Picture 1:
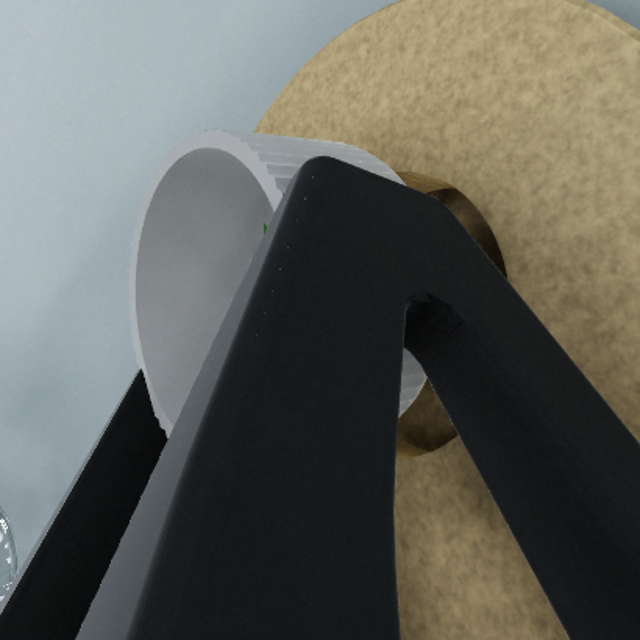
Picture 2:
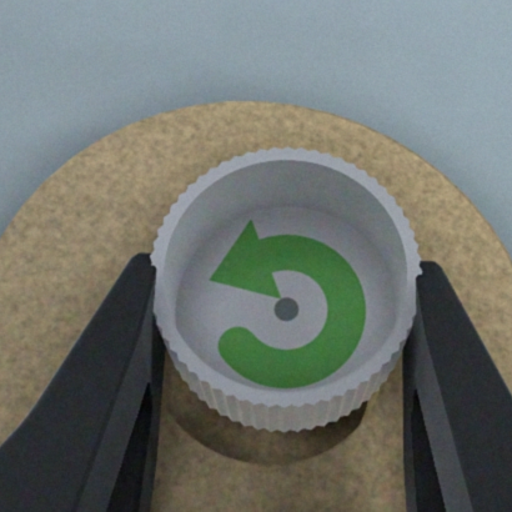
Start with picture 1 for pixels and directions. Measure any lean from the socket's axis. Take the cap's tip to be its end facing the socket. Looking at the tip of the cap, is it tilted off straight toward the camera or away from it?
Toward
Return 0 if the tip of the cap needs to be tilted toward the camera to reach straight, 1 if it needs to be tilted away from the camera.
1
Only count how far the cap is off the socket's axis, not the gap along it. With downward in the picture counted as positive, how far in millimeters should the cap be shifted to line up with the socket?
+1.6 mm
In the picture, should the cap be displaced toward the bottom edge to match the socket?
Yes
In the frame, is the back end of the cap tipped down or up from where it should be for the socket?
down
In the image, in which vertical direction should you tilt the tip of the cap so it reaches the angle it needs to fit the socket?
Down
